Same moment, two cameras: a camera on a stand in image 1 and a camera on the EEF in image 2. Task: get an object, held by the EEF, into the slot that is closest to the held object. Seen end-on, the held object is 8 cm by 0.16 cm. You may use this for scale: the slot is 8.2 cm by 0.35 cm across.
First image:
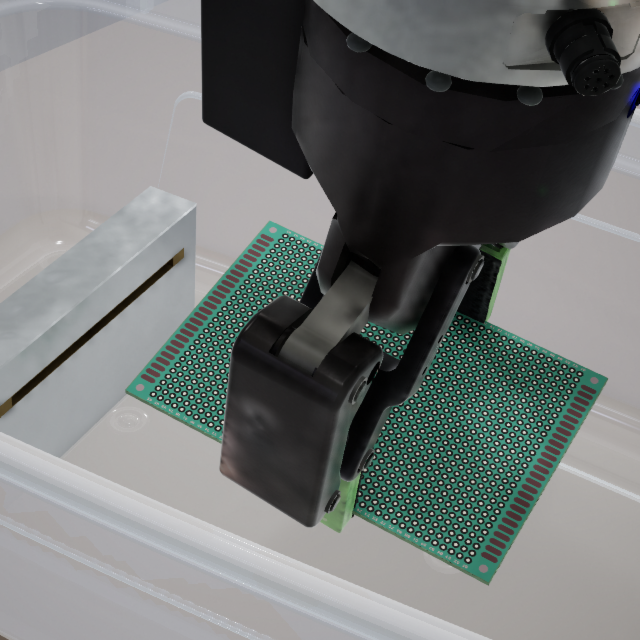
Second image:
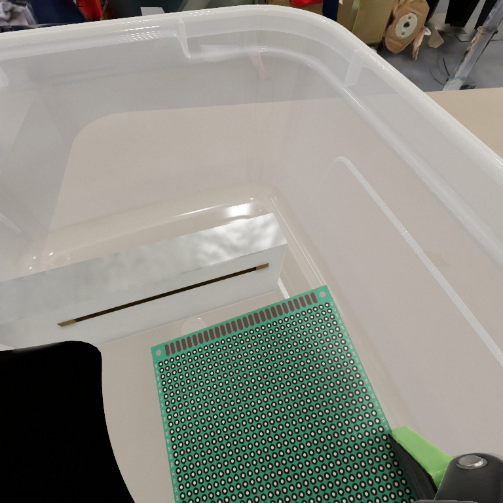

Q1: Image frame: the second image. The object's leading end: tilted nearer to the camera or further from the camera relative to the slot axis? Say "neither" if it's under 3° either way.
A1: nearer
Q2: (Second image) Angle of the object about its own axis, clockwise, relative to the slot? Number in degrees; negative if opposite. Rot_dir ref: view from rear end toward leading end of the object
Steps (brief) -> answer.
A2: Across its leading end, its midline runs from [151, 347] to [326, 285]
Matched to the slot, that would run from [143, 345] to [322, 291]
So it's rolled about 13° anticlockwise
Answer: -13
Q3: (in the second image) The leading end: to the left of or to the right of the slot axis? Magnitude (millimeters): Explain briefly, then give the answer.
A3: Leading end at [237, 316], slot at [170, 293]
Gap along the axis ≈ 20.5 mm
Pushed straight in, it lands at [224, 275]
Its miss has a component of 56.8 px to the right
Scale that way ≈ 2.23 px/mm
Offset = 56.8 / 2.23 = 25.5 mm
Answer: right, 25.5 mm
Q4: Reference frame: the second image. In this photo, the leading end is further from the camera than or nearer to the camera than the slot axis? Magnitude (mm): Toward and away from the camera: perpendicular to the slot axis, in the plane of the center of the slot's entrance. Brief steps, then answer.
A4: The second image: leading end at [237, 316], slot at [170, 293]
The first image: leading end at [200, 302], slot at [98, 326]
Let g be the gap along the axis, d the offset away from the second image's camera, and s the offset to the right in the second image
s ≈ 25.5 mm
In the second image it looks 16.3 mm out along the axis: 0.9 g + 0.42 d - 0.04 s = 16.3
In the first image it looks -19.5 mm across the axis (down is positive): 0.73 d - 0.69 s = -19.5
Solving: g = 20.5 mm, d = -2.6 mm
Answer: nearer, 2.6 mm
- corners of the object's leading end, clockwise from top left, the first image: [269, 220], [269, 223], [125, 392], [124, 389]
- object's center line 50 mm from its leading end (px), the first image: [339, 371]
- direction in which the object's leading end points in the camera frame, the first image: [-0.86, -0.42, 0.30]
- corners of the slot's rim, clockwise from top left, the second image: [72, 319], [256, 266], [256, 270], [77, 322]
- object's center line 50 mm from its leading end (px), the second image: [277, 450]
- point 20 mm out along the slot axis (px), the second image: [179, 335]
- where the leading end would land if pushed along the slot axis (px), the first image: [146, 280]
